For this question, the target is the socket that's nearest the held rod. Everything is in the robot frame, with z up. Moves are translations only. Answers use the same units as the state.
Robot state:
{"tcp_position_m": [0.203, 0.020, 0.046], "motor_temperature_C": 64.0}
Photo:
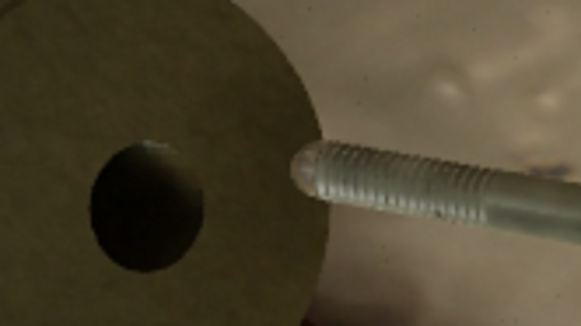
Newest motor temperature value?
64.0 C
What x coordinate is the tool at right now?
0.203
